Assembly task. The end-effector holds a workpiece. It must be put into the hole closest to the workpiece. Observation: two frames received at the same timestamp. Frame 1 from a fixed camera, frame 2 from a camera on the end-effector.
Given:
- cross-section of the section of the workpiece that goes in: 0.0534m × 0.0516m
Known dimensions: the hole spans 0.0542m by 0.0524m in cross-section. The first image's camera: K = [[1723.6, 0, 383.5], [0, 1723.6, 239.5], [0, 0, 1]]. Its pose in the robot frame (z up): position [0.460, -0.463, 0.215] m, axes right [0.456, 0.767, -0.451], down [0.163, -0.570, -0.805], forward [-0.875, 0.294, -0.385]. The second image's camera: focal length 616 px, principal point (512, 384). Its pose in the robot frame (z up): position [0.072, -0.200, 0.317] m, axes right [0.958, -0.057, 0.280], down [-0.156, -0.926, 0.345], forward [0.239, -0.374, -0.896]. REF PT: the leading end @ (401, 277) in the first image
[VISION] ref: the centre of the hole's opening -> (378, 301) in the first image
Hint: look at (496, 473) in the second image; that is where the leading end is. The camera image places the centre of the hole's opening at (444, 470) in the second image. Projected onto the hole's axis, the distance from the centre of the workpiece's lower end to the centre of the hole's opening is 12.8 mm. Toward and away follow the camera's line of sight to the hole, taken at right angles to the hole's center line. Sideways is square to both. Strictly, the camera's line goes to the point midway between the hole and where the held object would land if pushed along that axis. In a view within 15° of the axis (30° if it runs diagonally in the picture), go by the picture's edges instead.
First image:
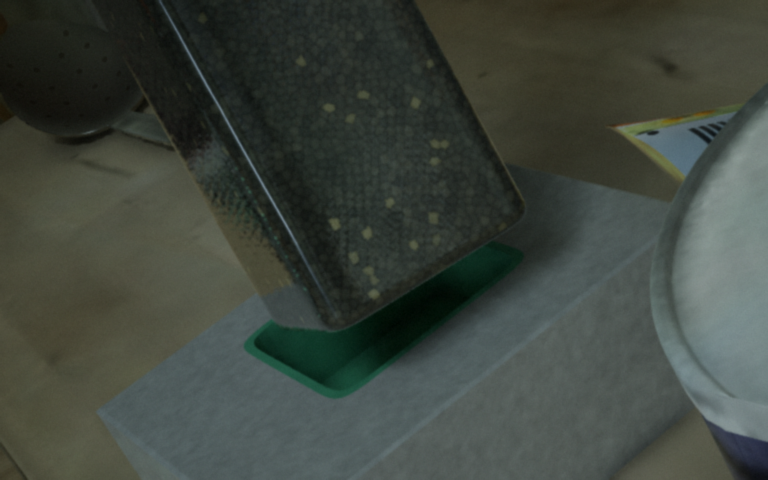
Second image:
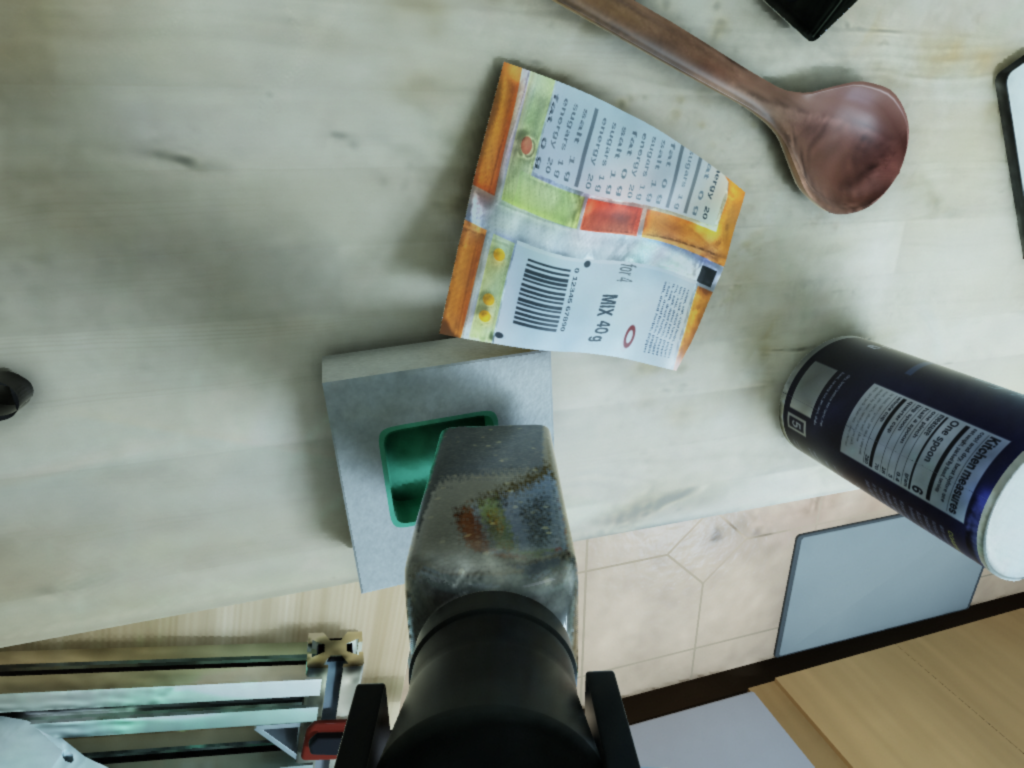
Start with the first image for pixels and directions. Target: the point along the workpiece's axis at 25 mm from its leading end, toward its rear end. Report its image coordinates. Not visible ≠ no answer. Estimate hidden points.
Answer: (346, 178)

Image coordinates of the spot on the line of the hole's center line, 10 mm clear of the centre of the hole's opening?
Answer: (358, 268)

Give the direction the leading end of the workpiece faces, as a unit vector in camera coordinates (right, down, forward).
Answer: [0.48, 0.87, 0.11]

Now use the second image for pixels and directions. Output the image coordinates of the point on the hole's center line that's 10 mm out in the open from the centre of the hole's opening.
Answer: (447, 479)

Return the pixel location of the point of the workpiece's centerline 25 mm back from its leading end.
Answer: (496, 496)

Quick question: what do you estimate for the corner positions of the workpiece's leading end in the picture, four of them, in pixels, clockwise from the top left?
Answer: (440, 426), (549, 422), (550, 517), (446, 520)

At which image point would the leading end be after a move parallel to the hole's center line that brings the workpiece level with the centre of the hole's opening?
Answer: (490, 461)

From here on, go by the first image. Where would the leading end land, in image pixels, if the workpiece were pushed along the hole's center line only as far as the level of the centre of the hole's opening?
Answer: (426, 322)

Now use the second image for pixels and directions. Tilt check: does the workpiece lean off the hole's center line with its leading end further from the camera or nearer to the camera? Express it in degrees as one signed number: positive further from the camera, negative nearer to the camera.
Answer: 10

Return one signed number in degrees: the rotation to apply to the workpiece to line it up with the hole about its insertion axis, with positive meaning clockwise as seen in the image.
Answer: -2

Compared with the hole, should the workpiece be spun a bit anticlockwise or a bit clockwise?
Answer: anticlockwise

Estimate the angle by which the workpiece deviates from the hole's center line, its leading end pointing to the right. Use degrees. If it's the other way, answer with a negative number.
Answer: 13

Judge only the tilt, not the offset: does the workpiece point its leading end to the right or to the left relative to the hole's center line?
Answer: right
